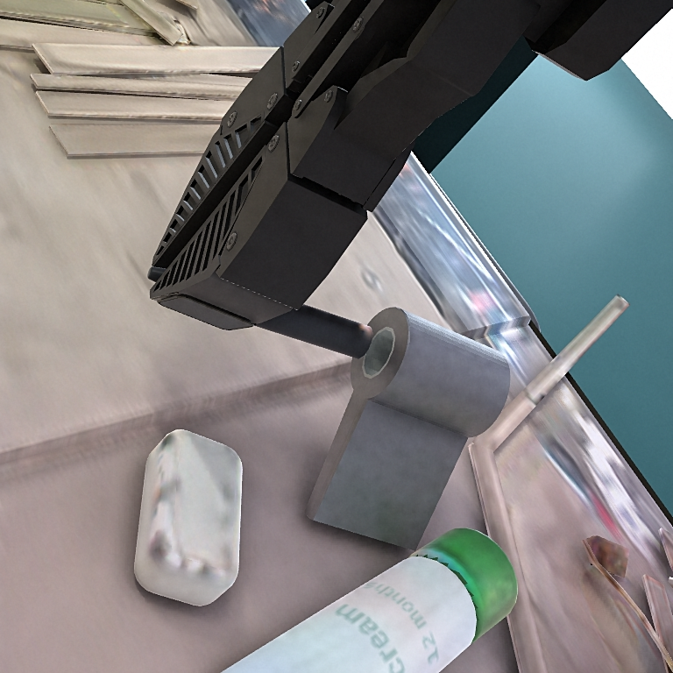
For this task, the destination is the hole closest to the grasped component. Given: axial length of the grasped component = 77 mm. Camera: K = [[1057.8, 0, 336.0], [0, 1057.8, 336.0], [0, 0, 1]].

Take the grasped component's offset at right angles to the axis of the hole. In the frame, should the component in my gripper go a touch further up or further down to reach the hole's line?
down
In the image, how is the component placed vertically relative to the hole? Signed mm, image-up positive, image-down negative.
+1.3 mm
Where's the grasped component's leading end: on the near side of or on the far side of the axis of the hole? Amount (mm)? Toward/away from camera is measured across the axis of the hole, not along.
Far side, 5.8 mm
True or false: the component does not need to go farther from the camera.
True
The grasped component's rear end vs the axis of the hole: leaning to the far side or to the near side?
Far side
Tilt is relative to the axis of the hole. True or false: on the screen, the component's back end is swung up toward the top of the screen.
False
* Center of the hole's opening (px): (378, 352)
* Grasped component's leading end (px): (366, 343)
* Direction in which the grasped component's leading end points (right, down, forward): [0.87, 0.28, 0.40]
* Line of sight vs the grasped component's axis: 65°
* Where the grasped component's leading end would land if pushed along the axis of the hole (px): (371, 345)
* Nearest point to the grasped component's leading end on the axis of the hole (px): (373, 350)
